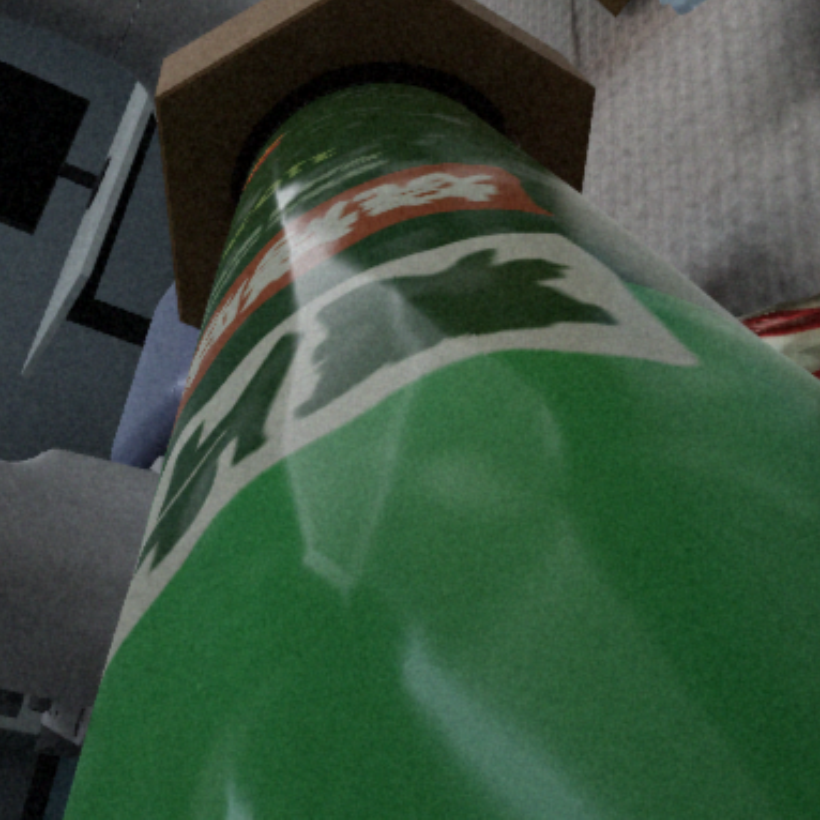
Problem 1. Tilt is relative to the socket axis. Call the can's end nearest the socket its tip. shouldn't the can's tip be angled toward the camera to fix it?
yes
